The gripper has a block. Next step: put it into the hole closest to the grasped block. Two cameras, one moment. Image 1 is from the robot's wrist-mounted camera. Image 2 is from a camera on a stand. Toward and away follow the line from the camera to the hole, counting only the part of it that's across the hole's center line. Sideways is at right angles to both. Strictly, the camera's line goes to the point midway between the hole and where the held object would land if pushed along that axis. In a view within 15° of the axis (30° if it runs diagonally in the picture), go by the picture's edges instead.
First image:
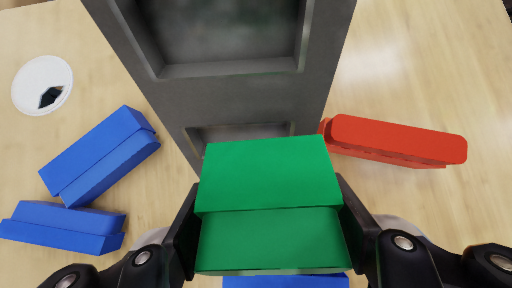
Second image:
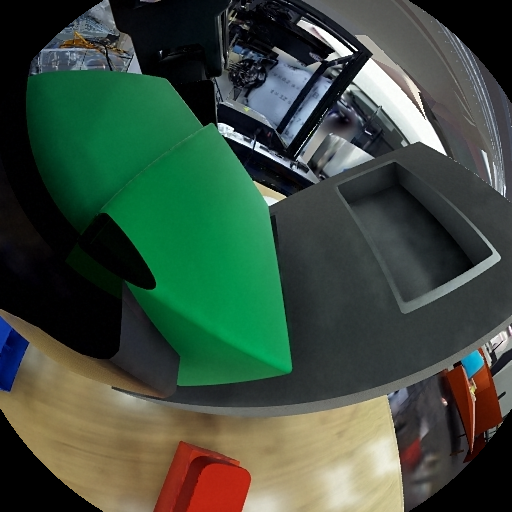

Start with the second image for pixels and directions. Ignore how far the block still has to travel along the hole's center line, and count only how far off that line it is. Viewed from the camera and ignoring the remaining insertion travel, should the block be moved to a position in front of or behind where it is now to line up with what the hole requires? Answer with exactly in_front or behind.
behind

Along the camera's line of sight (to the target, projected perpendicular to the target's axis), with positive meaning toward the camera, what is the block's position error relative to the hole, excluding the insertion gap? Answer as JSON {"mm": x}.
{"mm": 18}

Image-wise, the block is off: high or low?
Low

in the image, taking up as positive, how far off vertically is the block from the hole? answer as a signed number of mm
-3 mm

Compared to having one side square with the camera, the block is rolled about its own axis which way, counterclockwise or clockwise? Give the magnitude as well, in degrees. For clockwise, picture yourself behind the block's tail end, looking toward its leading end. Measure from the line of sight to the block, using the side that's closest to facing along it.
clockwise, 35 degrees

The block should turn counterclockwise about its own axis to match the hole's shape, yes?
no

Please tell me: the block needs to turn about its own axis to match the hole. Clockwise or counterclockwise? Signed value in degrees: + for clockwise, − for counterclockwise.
3

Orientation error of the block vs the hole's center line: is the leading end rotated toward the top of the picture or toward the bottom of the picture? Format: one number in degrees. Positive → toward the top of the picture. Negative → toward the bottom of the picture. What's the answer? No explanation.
-1

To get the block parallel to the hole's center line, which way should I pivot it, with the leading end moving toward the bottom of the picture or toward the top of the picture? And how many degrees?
up, 1 degree

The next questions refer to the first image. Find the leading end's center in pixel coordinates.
[265, 155]

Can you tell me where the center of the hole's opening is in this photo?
[240, 142]

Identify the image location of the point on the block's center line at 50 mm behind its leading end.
[270, 249]

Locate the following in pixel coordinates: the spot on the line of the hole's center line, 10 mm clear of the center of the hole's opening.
[239, 154]

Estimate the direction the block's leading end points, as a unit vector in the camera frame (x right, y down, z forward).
[-0.01, -0.78, 0.63]

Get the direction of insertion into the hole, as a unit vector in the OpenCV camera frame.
[-0.01, -0.79, 0.62]

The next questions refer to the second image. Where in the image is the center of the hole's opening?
[242, 276]

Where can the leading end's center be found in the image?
[230, 277]

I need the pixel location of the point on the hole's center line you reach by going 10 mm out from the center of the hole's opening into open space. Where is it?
[228, 261]

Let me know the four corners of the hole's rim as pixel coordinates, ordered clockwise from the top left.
[220, 241], [275, 214], [288, 342], [199, 358]

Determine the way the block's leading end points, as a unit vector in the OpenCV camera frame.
[0.50, 0.62, 0.60]

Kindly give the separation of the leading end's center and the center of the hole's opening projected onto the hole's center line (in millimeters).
17 mm

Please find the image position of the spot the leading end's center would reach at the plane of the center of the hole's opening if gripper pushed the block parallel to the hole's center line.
[259, 304]

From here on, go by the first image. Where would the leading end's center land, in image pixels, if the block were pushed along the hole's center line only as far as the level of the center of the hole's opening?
[263, 133]

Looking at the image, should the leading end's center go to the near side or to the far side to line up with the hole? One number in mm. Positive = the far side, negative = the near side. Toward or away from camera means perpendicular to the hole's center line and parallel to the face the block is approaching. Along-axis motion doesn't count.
9

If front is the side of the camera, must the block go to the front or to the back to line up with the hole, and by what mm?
To the back, 9 mm.

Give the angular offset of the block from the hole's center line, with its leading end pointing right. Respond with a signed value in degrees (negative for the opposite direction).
0

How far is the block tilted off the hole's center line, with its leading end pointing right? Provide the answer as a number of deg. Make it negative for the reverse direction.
0

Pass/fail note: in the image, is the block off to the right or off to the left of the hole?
Off to the right
